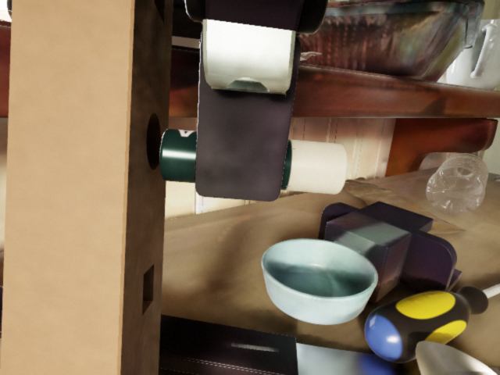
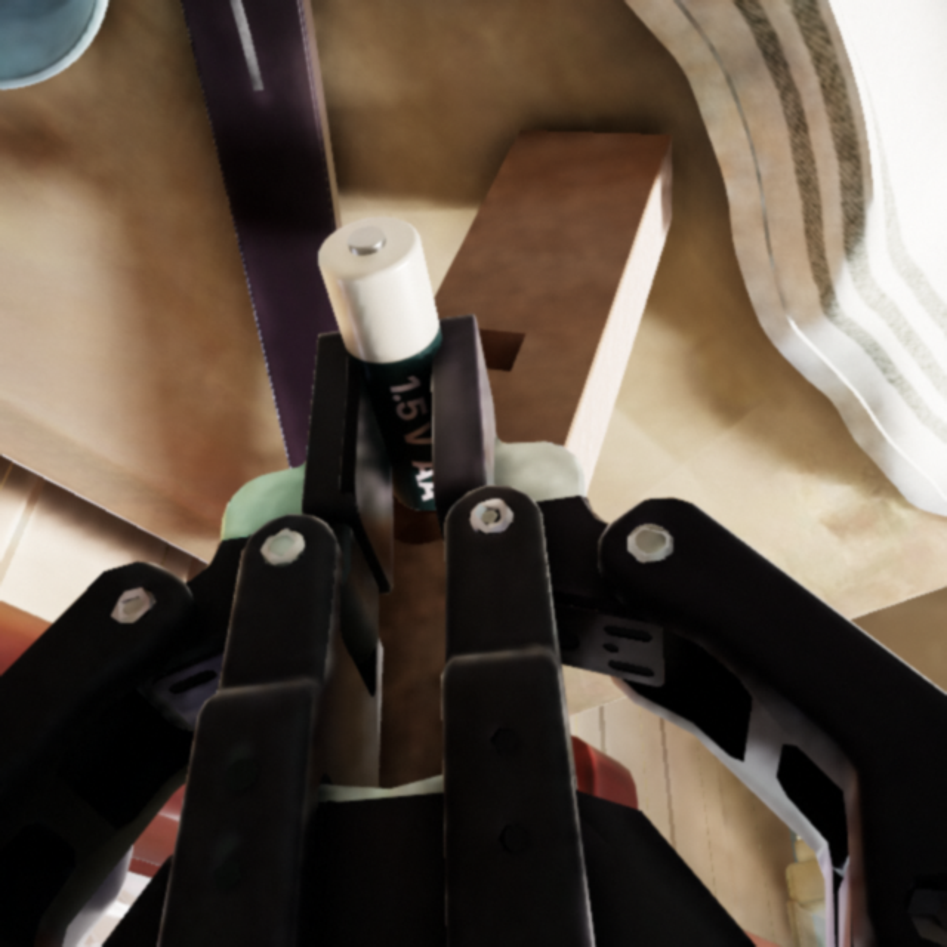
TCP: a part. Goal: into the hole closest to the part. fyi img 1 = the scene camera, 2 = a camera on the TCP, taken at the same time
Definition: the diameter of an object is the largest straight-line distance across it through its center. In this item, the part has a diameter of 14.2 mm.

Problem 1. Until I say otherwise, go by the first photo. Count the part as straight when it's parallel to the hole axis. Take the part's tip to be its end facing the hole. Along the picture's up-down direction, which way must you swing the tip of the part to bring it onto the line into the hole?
Downward
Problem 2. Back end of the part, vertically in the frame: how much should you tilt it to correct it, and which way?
2°, up
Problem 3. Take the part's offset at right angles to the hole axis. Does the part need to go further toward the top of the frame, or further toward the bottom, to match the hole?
Further toward the top
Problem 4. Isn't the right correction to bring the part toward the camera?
No
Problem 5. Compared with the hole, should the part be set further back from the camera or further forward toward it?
Further back
